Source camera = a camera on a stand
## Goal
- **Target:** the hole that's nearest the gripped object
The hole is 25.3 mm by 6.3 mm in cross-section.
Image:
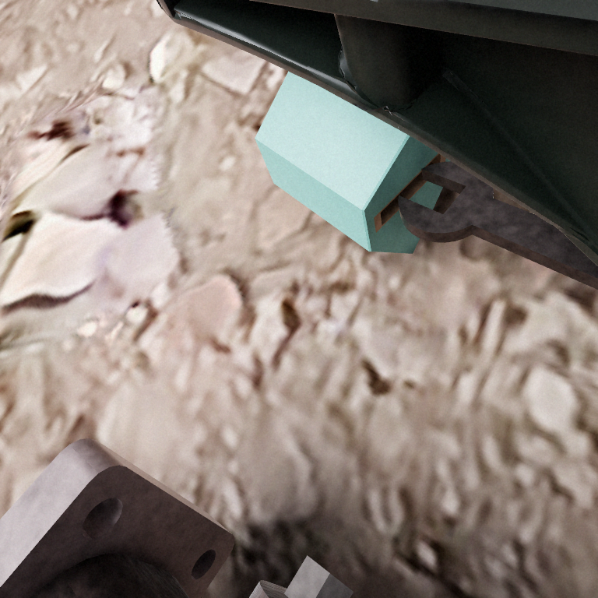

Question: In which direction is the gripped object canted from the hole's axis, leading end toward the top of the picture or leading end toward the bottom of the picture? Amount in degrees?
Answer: 7° down

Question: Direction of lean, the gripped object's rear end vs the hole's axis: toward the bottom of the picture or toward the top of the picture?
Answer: Up

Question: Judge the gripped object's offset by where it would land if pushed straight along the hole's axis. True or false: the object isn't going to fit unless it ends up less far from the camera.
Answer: False

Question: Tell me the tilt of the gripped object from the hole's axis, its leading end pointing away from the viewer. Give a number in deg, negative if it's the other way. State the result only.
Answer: +3

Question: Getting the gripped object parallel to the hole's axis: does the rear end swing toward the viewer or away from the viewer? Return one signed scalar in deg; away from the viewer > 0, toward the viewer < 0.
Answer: +3
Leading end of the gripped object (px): (411, 187)
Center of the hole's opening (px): (411, 189)
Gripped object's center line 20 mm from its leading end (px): (479, 215)
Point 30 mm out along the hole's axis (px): (504, 245)
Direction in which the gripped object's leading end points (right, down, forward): [-0.71, -0.47, 0.53]
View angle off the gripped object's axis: 63°
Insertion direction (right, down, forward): [-0.68, -0.58, 0.45]
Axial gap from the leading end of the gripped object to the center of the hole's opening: 2.8 mm
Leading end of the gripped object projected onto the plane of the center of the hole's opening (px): (402, 182)
